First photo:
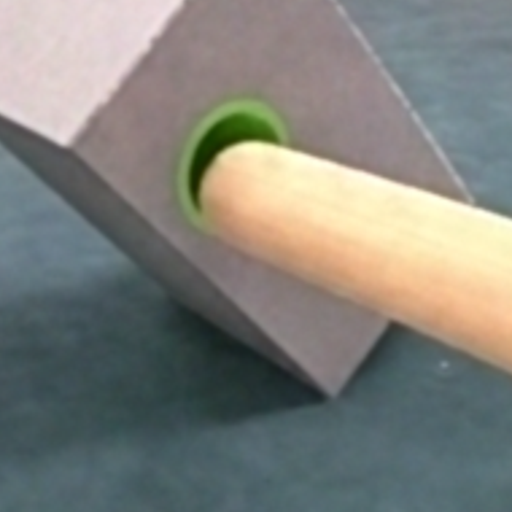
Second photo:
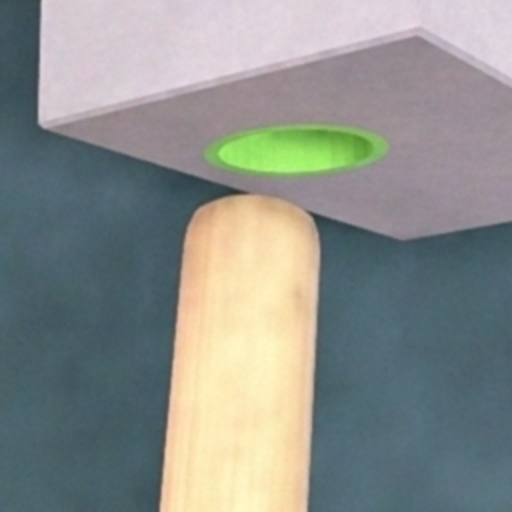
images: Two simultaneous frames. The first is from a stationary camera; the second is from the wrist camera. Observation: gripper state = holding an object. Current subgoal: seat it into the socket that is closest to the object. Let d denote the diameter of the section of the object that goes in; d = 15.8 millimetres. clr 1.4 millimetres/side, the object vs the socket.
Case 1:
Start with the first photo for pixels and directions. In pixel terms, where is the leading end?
(236, 190)
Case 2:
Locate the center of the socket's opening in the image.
(236, 169)
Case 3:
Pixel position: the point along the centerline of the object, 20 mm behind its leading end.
(312, 217)
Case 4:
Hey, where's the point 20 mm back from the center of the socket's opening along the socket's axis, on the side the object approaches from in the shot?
(321, 208)
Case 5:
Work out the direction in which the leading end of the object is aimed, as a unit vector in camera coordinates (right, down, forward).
[-0.43, -0.22, 0.87]
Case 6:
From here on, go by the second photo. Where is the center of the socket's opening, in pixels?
(297, 151)
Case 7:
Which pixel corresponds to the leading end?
(255, 208)
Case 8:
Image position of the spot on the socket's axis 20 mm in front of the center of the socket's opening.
(303, 322)
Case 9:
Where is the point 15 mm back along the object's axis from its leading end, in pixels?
(245, 335)
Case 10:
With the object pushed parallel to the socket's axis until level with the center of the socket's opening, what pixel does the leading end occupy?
(253, 152)
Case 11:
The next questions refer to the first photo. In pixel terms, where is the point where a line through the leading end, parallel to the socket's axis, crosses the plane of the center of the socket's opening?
(209, 177)
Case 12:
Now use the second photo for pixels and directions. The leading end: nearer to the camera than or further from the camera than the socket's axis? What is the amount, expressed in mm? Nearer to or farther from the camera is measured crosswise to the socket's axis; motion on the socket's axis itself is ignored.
Nearer, 1 mm
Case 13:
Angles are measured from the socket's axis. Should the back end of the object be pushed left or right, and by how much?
Right, 6°
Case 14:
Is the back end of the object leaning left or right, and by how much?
Left, 6°
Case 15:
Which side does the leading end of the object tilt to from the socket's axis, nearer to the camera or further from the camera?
Further
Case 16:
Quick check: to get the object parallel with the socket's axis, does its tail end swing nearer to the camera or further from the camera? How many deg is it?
Further, 9°
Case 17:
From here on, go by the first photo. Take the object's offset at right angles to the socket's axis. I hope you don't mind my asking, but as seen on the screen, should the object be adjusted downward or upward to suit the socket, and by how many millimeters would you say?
Upward, 3 mm
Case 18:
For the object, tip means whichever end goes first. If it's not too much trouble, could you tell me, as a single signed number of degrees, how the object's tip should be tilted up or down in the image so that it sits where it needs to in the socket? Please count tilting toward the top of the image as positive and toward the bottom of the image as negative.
+3°
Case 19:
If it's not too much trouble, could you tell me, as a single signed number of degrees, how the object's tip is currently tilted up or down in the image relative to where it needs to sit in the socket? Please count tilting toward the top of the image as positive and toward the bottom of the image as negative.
-3°
